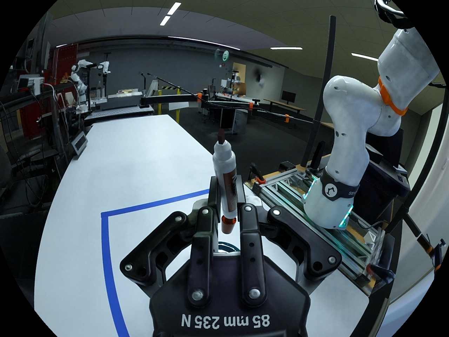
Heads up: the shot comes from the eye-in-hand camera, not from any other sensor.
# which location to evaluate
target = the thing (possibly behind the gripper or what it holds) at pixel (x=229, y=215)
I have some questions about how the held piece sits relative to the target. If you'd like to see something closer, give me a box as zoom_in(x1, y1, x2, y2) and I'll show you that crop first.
zoom_in(180, 160, 280, 260)
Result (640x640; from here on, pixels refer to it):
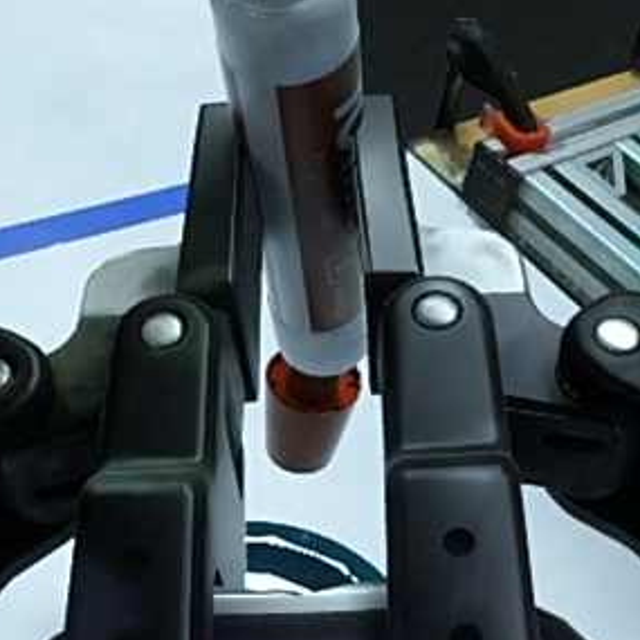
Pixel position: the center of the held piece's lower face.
(324, 332)
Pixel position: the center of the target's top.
(318, 357)
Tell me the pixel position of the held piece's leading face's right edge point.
(373, 338)
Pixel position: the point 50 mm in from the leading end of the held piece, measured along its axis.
(305, 178)
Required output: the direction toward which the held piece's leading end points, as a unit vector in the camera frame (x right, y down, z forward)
[0.09, 0.67, 0.74]
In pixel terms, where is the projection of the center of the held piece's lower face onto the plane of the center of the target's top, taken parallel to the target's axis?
(319, 356)
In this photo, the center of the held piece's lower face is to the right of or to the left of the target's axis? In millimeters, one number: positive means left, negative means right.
-0.3
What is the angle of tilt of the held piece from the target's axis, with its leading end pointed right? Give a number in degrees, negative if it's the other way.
8
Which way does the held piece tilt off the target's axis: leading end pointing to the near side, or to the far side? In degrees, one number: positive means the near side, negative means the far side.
-20
